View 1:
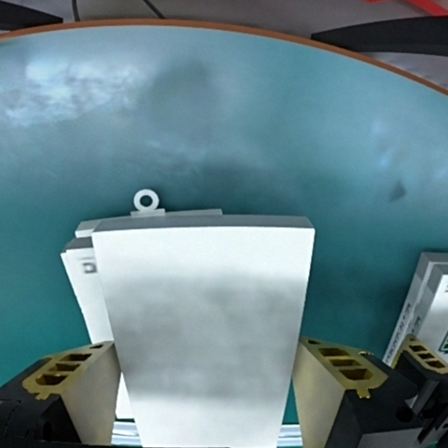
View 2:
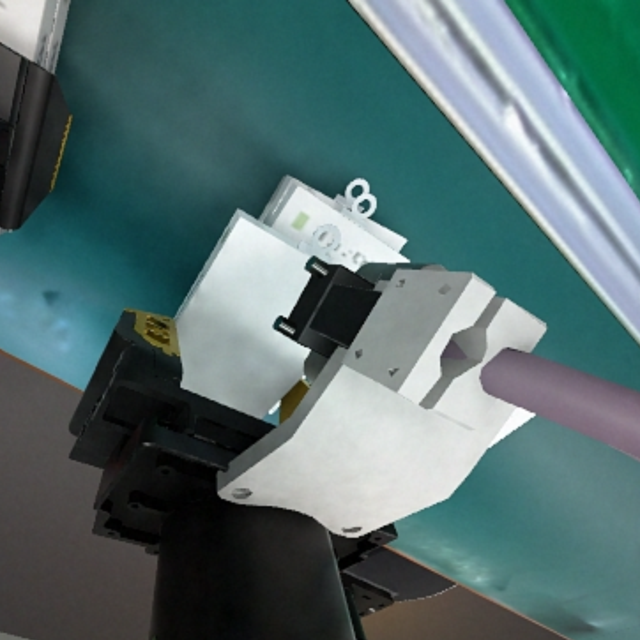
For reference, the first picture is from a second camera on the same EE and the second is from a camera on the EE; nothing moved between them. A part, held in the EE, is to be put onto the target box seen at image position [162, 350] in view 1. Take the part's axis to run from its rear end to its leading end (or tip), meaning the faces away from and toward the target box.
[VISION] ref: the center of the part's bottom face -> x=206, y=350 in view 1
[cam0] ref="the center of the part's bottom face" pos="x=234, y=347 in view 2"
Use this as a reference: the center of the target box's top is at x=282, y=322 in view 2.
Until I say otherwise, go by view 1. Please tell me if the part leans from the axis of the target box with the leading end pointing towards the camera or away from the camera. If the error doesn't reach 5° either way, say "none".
none
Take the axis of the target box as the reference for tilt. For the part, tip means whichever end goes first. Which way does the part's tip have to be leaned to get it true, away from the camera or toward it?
Toward
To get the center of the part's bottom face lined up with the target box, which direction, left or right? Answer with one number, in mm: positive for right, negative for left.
-22.7
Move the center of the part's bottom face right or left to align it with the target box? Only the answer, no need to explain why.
Left
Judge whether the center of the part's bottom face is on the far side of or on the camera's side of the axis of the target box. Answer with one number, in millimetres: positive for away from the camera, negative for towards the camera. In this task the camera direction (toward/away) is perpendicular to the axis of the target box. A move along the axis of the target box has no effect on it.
-21.7
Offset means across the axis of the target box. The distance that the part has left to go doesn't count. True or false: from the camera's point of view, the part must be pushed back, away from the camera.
True
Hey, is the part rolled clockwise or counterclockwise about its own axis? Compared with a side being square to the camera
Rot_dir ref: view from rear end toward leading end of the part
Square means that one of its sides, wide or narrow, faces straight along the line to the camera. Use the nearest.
Counterclockwise
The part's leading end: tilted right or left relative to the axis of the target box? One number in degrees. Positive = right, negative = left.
4
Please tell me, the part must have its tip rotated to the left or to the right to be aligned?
To the left.
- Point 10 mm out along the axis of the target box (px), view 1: x=161, y=363
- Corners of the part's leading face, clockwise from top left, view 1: x=100, y=219, x=306, y=216, x=273, y=431, x=145, y=431
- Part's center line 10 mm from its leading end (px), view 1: x=206, y=365
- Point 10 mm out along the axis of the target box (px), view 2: x=285, y=329
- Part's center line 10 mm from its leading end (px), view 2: x=235, y=358
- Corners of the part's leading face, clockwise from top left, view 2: x=237, y=207, x=368, y=285, x=231, y=434, x=128, y=396
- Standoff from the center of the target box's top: 21.3 mm
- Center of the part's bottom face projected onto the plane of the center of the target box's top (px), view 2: x=232, y=330
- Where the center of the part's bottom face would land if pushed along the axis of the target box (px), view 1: x=205, y=321
